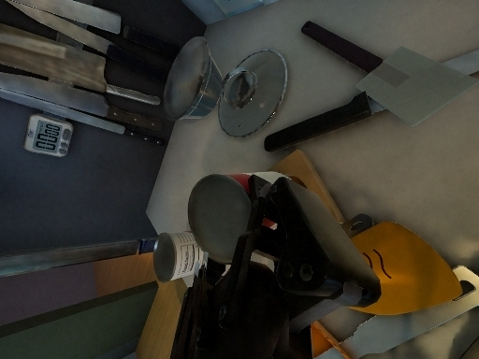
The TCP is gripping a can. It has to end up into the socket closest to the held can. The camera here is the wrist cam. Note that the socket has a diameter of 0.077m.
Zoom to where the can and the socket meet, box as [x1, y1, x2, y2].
[150, 70, 340, 260]
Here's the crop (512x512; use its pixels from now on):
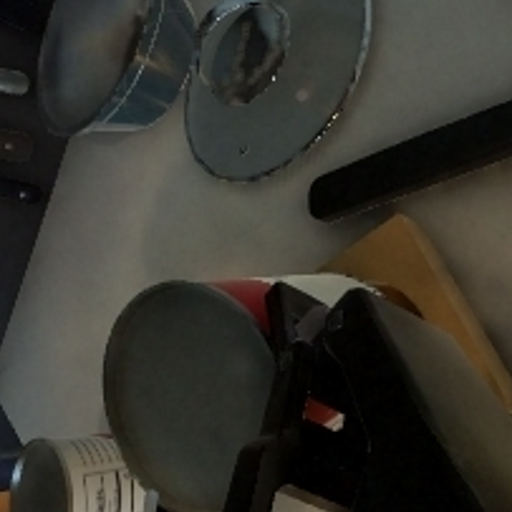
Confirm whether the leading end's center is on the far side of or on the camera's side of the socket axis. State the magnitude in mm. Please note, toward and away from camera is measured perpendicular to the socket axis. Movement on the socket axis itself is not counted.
far side, 7.7 mm
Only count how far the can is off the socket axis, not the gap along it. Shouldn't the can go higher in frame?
No
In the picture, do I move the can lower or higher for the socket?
Move it lower in the picture.
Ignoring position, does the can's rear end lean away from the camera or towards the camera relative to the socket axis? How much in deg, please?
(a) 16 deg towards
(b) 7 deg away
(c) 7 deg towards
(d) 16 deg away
c
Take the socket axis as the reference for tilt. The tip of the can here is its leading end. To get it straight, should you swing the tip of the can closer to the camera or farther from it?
closer
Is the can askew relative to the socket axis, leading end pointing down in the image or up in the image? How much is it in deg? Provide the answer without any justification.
up, 11 deg
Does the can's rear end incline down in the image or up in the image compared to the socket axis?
down
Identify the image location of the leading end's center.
(330, 346)
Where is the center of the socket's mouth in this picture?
(357, 353)
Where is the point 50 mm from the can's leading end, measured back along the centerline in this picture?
(280, 365)
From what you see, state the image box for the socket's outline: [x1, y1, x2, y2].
[296, 279, 433, 430]
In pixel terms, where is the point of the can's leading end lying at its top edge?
(329, 271)
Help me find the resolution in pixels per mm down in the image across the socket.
1.9
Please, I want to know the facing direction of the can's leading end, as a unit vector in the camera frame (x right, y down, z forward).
[0.57, -0.07, 0.82]
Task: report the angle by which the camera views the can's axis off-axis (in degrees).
26 deg
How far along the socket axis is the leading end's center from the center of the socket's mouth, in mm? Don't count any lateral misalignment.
Unclear from this far: roughly 4 to 30 mm. A closer look would settle it.
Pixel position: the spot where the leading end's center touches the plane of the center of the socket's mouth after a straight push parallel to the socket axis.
(344, 348)
